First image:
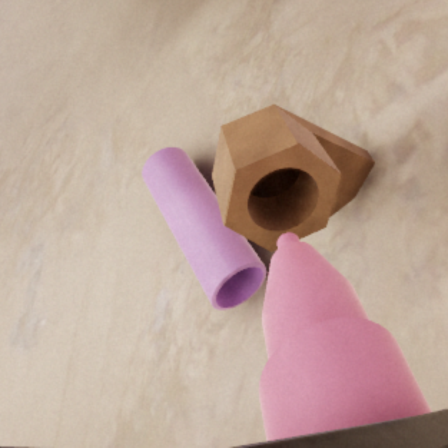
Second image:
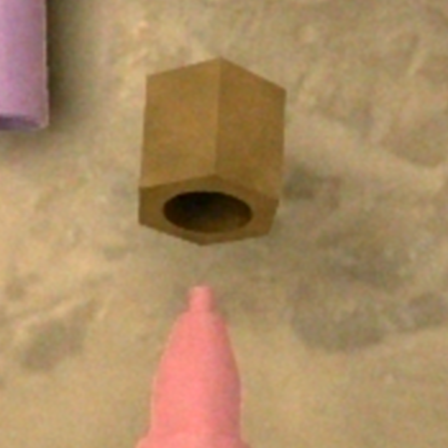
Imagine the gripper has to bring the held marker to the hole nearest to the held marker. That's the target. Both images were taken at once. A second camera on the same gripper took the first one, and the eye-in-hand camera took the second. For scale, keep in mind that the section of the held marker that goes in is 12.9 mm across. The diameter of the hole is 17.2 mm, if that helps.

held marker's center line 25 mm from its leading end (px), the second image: (196, 416)
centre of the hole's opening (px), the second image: (207, 213)
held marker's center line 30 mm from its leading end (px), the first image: (330, 371)
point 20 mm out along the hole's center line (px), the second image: (201, 313)
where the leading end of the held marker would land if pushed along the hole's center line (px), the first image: (267, 191)
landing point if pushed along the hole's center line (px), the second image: (207, 200)
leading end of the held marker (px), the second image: (202, 286)

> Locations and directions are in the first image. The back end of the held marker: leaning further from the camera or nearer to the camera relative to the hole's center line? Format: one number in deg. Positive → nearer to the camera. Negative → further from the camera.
5
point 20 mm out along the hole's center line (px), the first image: (310, 259)

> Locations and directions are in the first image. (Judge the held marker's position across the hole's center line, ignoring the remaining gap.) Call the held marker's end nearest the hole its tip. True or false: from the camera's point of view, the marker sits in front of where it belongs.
True

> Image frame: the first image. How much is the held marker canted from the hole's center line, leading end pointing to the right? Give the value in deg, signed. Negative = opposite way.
3
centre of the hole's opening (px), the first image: (283, 200)
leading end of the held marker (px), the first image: (287, 239)
